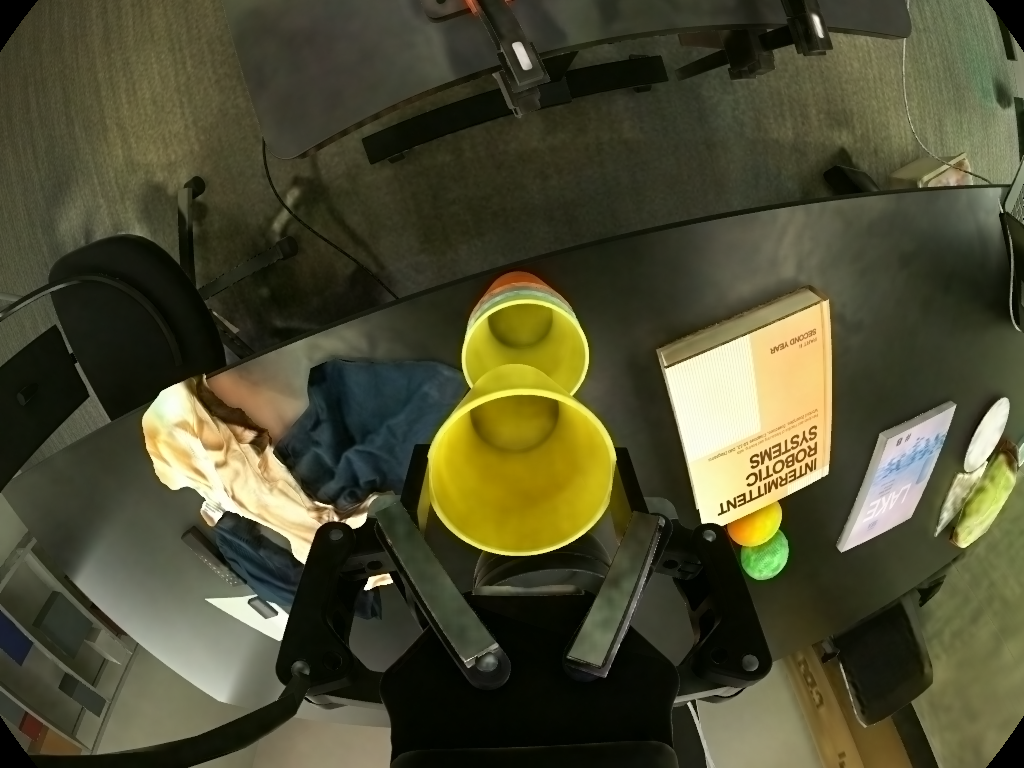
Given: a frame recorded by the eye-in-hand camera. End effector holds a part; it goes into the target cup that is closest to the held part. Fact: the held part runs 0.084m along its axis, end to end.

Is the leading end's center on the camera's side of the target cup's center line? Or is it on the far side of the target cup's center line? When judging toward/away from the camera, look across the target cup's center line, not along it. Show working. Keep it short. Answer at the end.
Leading end at (514,409), target cup at (525,361)
Gap along the axis ≈ 22.9 mm
Pushed straight in, it lands at (513,390)
Its miss has a component of 27.8 px away from the camera
Scale that way ≈ 1.42 px/mm
Offset = 27.8 / 1.42 = 19.6 mm
Final answer: far side
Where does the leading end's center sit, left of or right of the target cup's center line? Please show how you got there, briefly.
Leading end at (514,409), target cup at (525,361)
Gap along the axis ≈ 22.9 mm
Pushed straight in, it lands at (513,390)
Its miss has a component of 14.8 px left
Scale that way ≈ 1.61 px/mm
Offset = 14.8 / 1.61 = 9.2 mm
Final answer: left
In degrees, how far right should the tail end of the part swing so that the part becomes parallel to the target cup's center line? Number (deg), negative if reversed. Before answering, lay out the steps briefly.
Leading end at (514,409)
50 mm back along its center line: (518,445)
If it were straight, that would be at (517,463)
The difference has a component of 2.5 px right
At about 2.08 px/mm, that's 2.5 / 2.08 = 1.2 mm
Its tail end leans asin(1.2 / 50) = 1° that way, so its leading end points left
Final answer: -1
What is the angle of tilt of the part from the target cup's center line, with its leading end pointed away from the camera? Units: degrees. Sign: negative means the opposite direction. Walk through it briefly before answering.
Leading end at (514,409)
50 mm back along its center line: (518,445)
If it were straight, that would be at (517,463)
The difference has a component of 16.4 px towards the camera
At about 1.62 px/mm, that's 16.4 / 1.62 = 10.1 mm
Its tail end leans asin(10.1 / 50) = 12° that way, so its leading end points away from the camera
Final answer: 12
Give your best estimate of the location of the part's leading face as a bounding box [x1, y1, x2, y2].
[467, 363, 561, 451]
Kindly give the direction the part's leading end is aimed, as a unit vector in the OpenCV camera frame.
[-0.03, -0.29, 0.96]
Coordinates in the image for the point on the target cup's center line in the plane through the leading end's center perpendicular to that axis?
(527,378)
